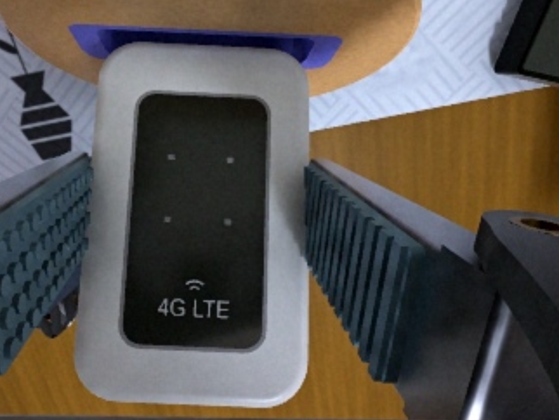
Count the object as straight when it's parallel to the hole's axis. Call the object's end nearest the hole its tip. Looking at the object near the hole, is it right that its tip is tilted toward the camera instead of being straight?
No
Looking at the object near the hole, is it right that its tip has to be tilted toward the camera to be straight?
Yes
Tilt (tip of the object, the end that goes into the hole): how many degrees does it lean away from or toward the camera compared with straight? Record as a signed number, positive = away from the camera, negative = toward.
7.4°
